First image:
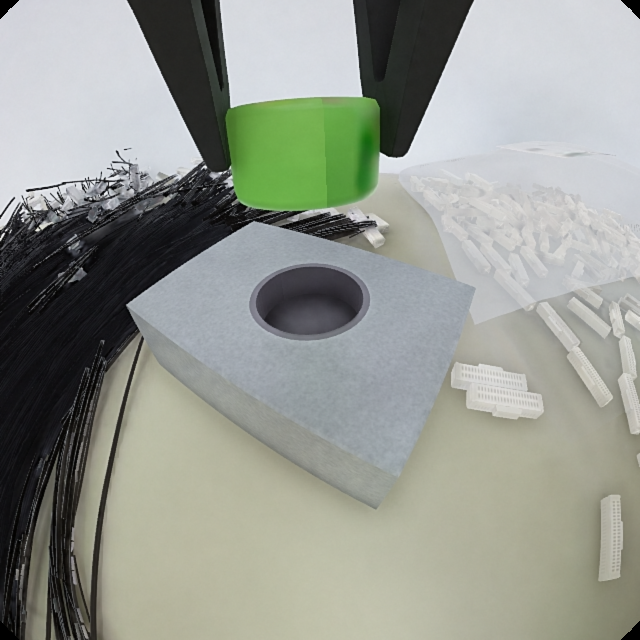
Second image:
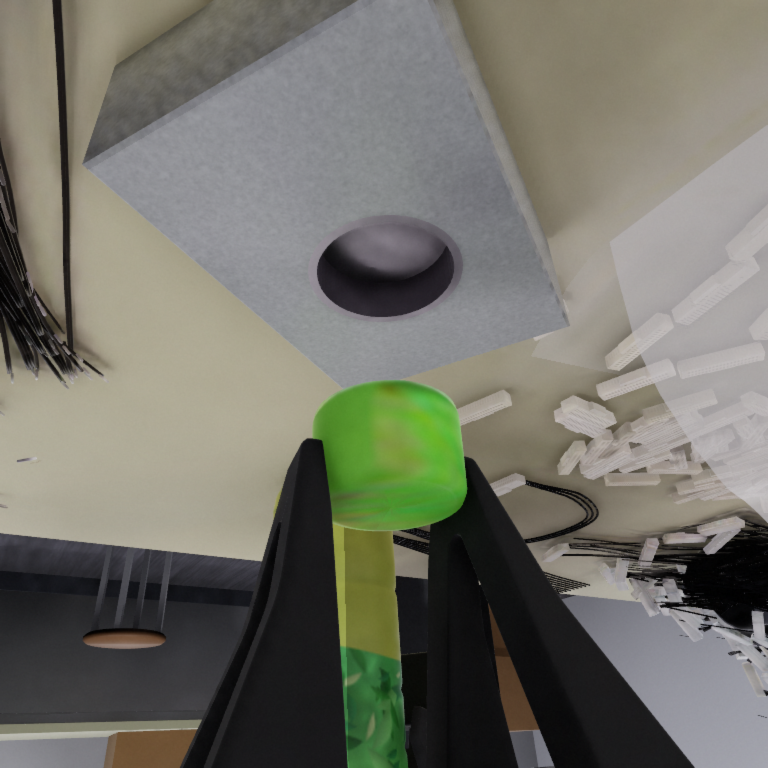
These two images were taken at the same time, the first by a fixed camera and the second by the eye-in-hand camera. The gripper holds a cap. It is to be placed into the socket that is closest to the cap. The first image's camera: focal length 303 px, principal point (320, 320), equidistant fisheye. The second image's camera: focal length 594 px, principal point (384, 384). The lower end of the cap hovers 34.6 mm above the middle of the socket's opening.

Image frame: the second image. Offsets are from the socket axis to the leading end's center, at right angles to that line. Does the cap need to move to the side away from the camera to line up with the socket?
No
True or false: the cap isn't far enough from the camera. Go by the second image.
False
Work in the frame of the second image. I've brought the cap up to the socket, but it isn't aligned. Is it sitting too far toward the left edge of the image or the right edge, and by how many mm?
The left edge, 2.0 mm
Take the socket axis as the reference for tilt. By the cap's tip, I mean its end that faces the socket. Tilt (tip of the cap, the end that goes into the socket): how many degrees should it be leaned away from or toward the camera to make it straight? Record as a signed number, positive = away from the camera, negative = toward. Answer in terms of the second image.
-1.9°
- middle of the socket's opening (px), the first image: (309, 296)
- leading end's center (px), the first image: (306, 186)
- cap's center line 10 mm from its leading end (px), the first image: (303, 141)
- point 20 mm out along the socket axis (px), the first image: (305, 234)
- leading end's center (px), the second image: (385, 419)
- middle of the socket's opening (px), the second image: (385, 274)
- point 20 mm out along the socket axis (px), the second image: (390, 345)
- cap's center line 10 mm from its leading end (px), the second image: (388, 463)
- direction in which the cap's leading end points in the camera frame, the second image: [-0.05, -0.83, 0.55]
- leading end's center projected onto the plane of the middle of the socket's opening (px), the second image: (378, 291)
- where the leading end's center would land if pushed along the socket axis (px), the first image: (313, 309)
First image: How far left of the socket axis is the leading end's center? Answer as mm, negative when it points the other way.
-1.0
